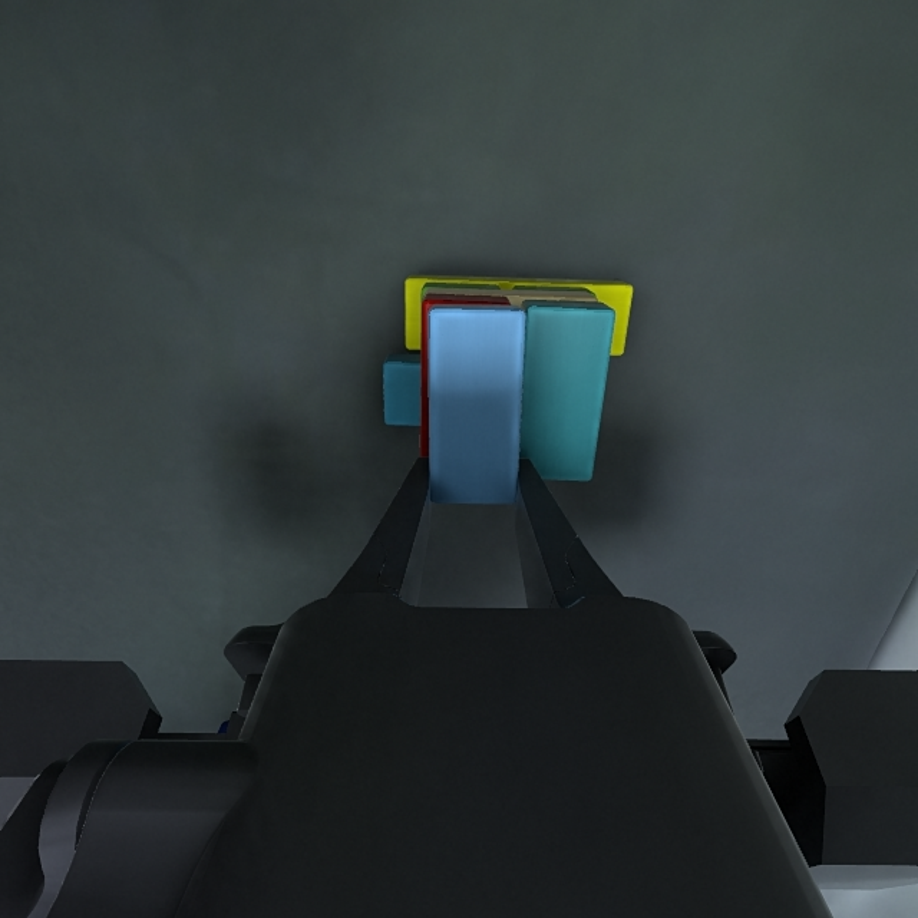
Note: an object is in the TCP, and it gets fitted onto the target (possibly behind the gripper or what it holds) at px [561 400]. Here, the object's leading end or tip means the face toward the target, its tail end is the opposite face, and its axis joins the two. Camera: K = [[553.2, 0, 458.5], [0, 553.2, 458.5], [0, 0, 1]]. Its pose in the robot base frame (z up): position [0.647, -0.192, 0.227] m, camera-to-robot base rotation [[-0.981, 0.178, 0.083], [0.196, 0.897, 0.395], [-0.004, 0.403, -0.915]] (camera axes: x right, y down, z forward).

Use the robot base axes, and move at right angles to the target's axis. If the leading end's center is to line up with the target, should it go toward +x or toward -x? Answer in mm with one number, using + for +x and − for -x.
-26
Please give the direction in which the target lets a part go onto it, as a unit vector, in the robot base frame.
[0.00, 0.00, -1.00]
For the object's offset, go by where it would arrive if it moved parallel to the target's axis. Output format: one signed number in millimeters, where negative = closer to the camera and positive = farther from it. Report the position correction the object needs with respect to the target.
10
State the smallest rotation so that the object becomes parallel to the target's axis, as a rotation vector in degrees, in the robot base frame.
[-4, 1, 0]
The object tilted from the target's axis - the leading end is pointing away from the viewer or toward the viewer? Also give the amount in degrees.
away, 4°
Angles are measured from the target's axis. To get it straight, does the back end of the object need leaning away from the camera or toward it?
Away from the camera
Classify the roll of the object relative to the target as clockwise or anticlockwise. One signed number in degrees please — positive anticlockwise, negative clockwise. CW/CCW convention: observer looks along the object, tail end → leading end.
1
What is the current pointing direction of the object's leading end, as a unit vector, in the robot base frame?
[0.02, 0.07, -1.00]
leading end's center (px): [473, 399]
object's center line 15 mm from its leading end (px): [475, 412]
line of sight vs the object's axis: 13°
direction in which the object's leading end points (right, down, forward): [0.00, -0.33, 0.94]
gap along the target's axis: 3 mm
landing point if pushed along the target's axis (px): [473, 396]
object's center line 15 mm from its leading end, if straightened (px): [475, 416]
